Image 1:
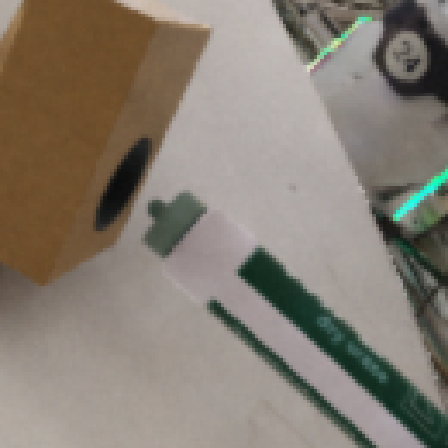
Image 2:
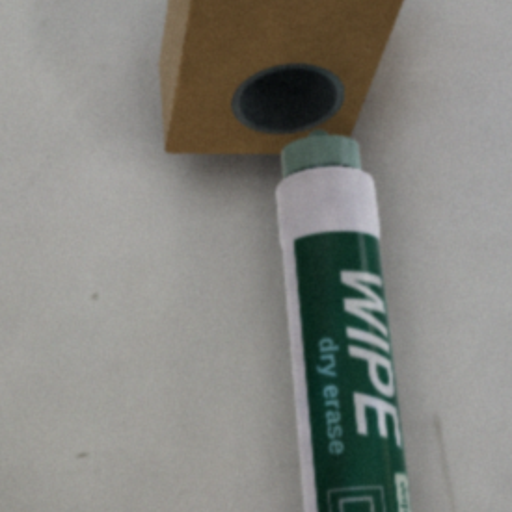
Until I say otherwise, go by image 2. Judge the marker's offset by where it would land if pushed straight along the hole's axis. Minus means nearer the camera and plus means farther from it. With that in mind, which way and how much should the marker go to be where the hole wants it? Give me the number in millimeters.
-3.7 mm

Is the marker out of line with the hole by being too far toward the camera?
No

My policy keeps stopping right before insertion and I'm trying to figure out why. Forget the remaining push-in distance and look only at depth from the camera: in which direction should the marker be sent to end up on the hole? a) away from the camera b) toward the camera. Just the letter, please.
b

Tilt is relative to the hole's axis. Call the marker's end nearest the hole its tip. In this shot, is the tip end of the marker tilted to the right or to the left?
It's tilted to the right.

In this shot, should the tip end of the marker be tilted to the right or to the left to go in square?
It should be tilted to the left.

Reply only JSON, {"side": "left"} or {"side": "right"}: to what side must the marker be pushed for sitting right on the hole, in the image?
{"side": "left"}

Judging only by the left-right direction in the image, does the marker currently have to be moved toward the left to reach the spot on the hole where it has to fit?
Yes

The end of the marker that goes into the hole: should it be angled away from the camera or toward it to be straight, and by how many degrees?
Away from the camera, 12°
